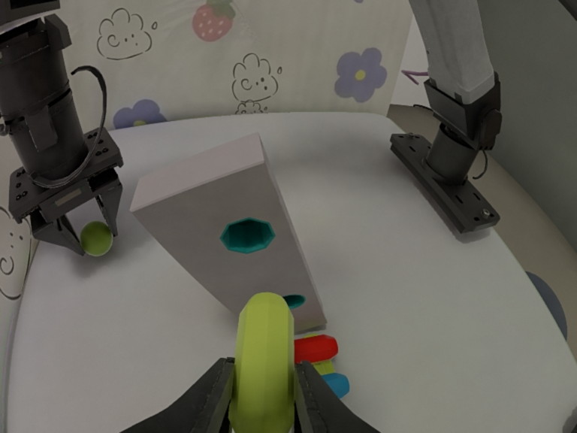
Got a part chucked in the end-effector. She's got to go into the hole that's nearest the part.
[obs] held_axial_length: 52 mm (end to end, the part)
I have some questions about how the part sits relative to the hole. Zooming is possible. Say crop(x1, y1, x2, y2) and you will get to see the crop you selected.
crop(100, 123, 410, 433)
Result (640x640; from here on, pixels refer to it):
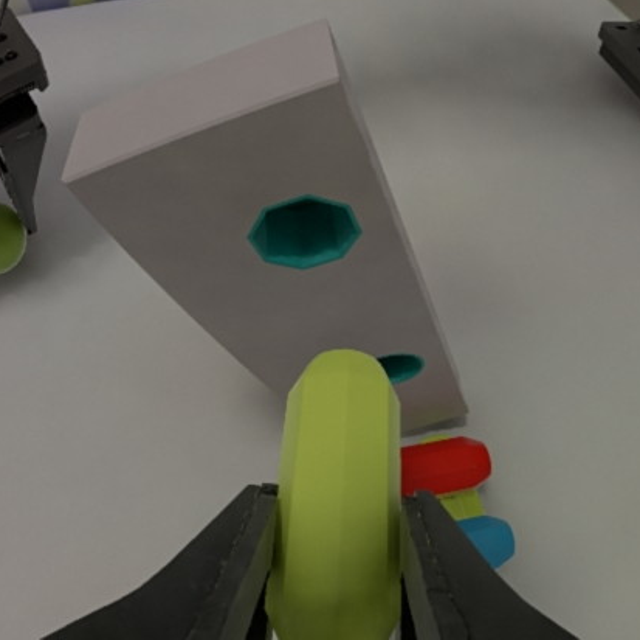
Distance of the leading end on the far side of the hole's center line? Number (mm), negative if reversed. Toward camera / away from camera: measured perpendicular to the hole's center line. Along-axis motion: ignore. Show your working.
Leading end at [346, 367], hole at [305, 235]
Gap along the axis ≈ 24.2 mm
Pushed straight in, it lands at [329, 264]
Its miss has a component of 32.5 px to the far side
Scale that way ≈ 3.06 px/mm
Offset = 32.5 / 3.06 = 10.6 mm
So: 10.6
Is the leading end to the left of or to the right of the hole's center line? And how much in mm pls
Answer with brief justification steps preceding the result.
Leading end at [346, 367], hole at [305, 235]
Gap along the axis ≈ 24.2 mm
Pushed straight in, it lands at [329, 264]
Its miss has a component of 20.1 px right
Scale that way ≈ 4.94 px/mm
Offset = 20.1 / 4.94 = 4.1 mm
So: right, 4.1 mm
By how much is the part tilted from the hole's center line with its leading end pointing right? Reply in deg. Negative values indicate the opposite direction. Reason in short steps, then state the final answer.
Leading end at [346, 367]
30 mm back along its center line: [337, 522]
If it were straight, that would be at [374, 524]
The difference has a component of 36.2 px left
At about 6.26 px/mm, that's 36.2 / 6.26 = 5.8 mm
Its back end leans asin(5.8 / 30) = 11° that way, so its leading end points right
So: 11
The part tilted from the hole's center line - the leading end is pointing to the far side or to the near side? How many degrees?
far side, 7°
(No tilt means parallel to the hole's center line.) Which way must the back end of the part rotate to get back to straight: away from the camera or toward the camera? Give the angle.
Away from the camera, 7°
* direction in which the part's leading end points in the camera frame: [0.01, -0.64, 0.77]
